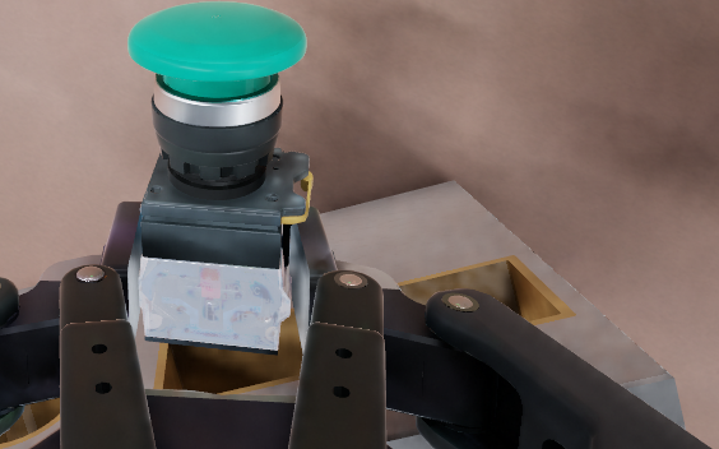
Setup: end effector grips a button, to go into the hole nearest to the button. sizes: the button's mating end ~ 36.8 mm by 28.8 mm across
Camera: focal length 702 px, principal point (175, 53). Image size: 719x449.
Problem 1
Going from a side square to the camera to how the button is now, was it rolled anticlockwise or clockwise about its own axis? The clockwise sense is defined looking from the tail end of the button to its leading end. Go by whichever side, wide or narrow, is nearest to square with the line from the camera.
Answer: Clockwise
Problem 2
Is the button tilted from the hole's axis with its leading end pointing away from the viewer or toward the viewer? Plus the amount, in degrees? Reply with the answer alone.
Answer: 17° away
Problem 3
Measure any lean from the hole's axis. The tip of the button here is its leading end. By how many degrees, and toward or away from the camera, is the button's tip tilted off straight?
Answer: 17 degrees, away from the camera.
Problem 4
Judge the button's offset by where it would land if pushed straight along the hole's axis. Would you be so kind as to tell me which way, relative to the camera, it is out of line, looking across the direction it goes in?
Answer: Toward the camera
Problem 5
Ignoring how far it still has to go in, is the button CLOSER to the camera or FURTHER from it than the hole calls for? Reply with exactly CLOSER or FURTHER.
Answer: CLOSER
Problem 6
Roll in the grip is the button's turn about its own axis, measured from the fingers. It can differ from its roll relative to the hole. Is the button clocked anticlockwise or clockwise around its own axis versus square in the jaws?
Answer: Clockwise
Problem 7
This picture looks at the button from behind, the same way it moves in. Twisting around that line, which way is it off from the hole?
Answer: Clockwise.
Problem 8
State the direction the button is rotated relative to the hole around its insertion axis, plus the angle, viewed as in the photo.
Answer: clockwise, 9°
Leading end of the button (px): (216, 309)
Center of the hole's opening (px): (233, 355)
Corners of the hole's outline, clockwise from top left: (168, 341), (297, 310), (312, 371), (160, 406)
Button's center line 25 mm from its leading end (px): (216, 229)
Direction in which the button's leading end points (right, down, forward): [0.02, 0.93, 0.38]
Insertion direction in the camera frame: [0.27, 0.96, 0.10]
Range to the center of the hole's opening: 20.3 cm
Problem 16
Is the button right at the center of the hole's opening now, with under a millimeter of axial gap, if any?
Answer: No
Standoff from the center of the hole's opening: 15 mm
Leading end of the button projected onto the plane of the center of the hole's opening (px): (232, 361)
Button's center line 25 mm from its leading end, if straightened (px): (190, 219)
